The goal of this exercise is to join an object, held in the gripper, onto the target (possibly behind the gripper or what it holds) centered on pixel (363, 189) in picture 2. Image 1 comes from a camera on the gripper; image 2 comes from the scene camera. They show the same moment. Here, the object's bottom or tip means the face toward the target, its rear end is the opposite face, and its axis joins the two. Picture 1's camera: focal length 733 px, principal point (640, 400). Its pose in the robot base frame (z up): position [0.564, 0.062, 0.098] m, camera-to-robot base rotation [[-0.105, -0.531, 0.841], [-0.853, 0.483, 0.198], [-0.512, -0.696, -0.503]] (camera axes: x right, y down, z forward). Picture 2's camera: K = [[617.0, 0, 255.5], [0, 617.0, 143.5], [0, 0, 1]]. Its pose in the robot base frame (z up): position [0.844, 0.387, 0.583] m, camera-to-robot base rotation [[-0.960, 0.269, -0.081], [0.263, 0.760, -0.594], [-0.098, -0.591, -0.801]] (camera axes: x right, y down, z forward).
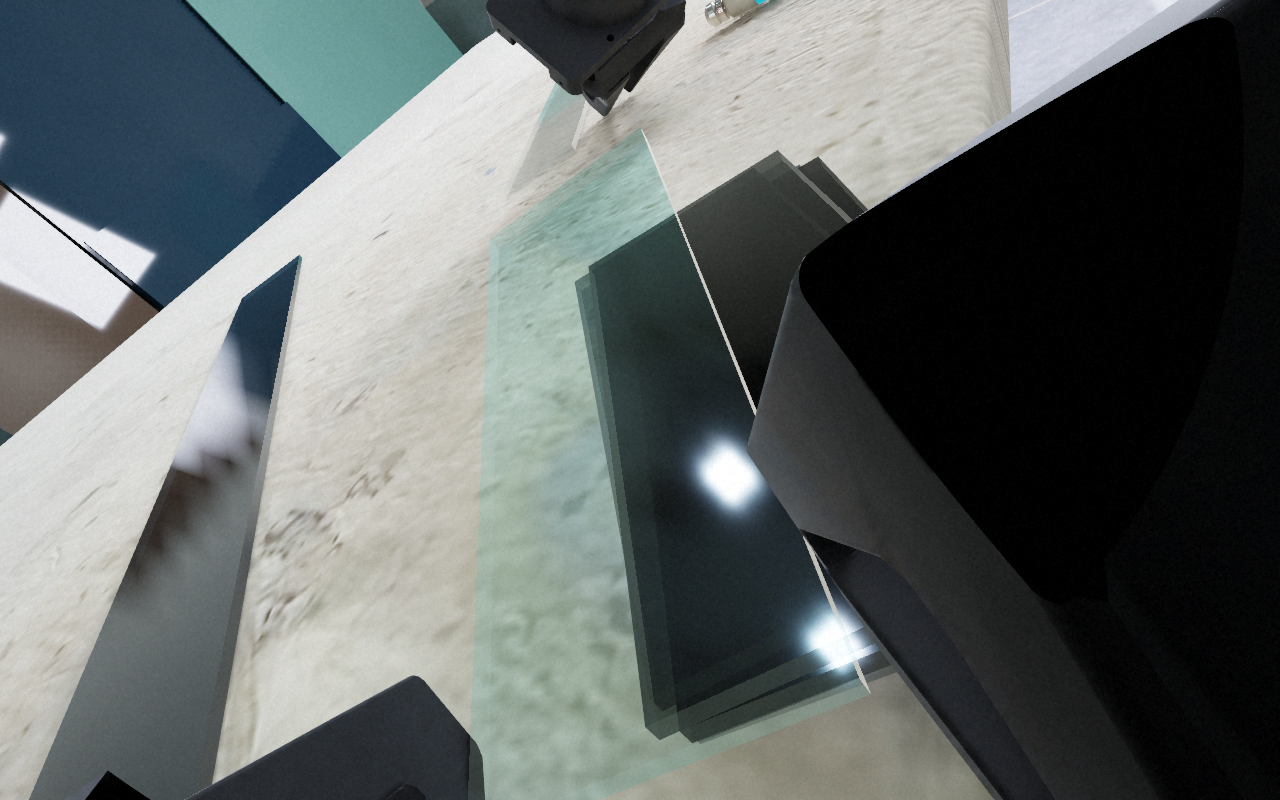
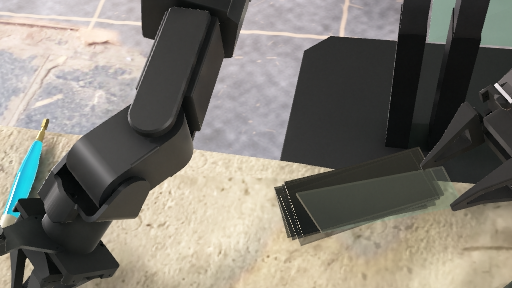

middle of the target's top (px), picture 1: (736, 327)
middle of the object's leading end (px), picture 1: (598, 354)
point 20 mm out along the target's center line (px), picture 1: (690, 248)
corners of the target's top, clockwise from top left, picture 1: (587, 267), (778, 148), (1155, 496), (642, 732)
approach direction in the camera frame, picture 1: [0.51, 0.70, 0.50]
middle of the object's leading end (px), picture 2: (378, 200)
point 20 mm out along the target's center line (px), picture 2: (364, 178)
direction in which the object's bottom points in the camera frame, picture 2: [-0.02, 0.63, 0.77]
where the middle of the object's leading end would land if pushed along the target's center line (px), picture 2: (377, 207)
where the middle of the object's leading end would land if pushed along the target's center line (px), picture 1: (634, 402)
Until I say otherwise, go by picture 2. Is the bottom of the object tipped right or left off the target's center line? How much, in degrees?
6° left
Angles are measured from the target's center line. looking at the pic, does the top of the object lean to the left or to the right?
right
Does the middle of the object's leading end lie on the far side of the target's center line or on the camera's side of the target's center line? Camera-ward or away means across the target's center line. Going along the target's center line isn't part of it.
camera's side
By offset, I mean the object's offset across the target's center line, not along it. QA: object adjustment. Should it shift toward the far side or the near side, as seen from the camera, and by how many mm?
Far side, 19.9 mm
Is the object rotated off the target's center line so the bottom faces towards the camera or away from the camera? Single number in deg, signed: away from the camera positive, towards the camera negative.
-4
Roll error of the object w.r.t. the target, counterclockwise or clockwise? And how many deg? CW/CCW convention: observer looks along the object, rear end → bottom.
2° clockwise
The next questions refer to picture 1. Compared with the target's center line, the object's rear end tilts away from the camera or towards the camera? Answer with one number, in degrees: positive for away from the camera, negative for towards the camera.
-7
